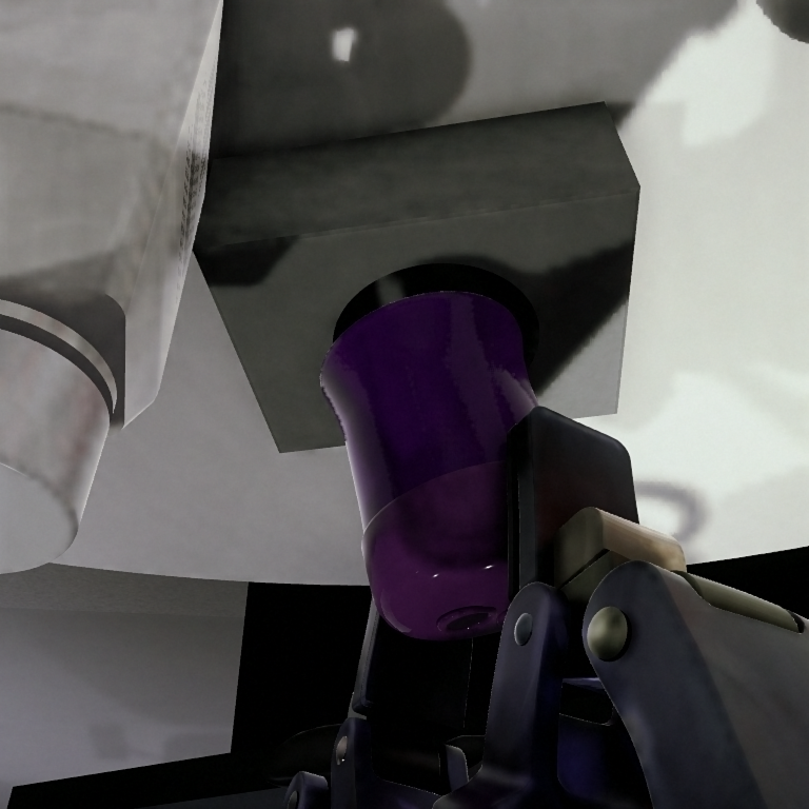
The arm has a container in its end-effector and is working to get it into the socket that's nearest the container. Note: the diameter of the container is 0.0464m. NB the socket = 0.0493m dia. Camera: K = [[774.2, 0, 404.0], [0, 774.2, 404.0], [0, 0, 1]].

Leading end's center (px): (420, 359)
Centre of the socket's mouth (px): (436, 345)
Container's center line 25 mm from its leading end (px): (449, 452)
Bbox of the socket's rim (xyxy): [333, 263, 539, 412]
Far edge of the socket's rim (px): (441, 412)
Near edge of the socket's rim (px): (430, 263)
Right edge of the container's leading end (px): (518, 335)
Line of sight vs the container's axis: 55°
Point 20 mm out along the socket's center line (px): (442, 408)
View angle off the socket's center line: 44°
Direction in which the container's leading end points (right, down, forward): [-0.24, -0.81, 0.54]
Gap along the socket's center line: 9.4 mm
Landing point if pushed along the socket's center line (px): (418, 331)
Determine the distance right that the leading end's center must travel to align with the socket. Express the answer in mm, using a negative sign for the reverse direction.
4.0
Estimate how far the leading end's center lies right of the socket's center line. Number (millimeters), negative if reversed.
-4.0
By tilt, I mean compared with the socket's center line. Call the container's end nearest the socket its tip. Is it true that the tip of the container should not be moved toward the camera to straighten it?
Yes
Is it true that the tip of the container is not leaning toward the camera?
No
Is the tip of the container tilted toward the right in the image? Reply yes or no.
no
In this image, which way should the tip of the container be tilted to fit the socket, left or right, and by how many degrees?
Right, 11 degrees
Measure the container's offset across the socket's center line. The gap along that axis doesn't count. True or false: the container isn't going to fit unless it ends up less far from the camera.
False
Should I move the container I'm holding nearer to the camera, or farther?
I should move it farther.
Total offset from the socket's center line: 6.6 mm
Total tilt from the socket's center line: 14°
